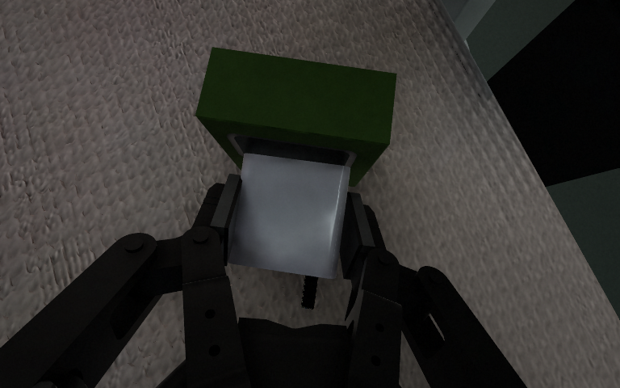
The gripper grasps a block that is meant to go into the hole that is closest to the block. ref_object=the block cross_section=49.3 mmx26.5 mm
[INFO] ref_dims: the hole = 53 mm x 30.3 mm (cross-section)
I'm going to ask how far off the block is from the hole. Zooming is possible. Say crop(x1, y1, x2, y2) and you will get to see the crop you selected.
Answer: crop(130, 100, 410, 380)
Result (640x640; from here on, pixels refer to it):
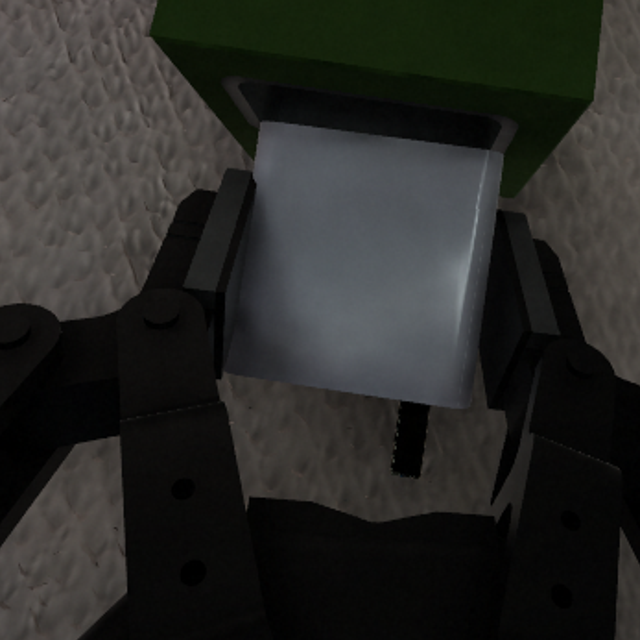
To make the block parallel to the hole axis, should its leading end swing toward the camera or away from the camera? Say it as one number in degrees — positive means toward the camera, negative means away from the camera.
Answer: -8
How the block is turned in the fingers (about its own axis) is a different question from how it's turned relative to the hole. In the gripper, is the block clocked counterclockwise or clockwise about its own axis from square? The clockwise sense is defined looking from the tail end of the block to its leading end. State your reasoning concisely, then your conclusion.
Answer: Across its leading end, its midline runs from [272, 131] to [499, 161]
Square in the fingers, that would run from [268, 127] to [495, 164]
So it's rolled about 11° counterclockwise
=> Counterclockwise
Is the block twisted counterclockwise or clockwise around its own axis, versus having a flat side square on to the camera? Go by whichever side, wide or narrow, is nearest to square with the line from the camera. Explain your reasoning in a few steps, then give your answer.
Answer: Across its leading end, its midline runs from [272, 131] to [499, 161]
Square to the camera, that would run from [270, 129] to [498, 163]
So it's rolled about 6° counterclockwise
=> Counterclockwise
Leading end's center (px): [385, 146]
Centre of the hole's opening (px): [371, 125]
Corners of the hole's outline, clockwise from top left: [232, 79], [505, 119], [484, 162], [265, 129]
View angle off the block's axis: 82°
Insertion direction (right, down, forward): [0.15, -0.97, 0.19]
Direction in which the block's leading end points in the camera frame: [0.14, -0.99, 0.05]
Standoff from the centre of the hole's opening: 4.2 mm
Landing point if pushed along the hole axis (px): [388, 127]
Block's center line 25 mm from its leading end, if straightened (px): [366, 261]
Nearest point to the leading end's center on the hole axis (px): [368, 143]
